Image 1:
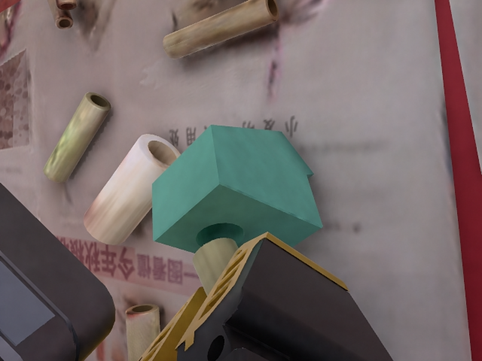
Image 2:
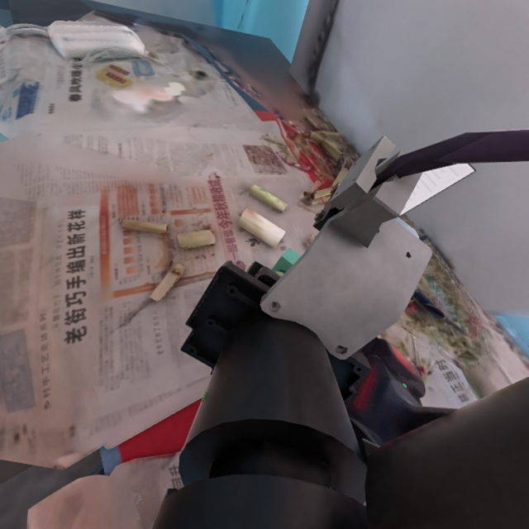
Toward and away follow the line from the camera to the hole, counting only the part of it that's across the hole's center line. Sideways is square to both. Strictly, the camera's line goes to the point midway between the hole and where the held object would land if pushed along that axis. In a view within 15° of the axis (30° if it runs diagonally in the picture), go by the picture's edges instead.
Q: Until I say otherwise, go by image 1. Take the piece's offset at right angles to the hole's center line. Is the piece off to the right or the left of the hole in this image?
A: The left
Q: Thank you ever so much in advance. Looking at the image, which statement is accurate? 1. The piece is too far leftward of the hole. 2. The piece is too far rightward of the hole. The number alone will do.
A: 1
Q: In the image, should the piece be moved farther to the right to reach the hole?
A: Yes
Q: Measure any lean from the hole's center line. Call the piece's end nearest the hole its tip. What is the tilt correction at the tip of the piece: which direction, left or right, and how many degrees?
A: Right, 16°
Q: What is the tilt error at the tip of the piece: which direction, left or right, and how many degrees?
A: Left, 16°
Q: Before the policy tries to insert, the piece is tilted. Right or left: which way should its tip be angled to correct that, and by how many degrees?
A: Right, 16 degrees
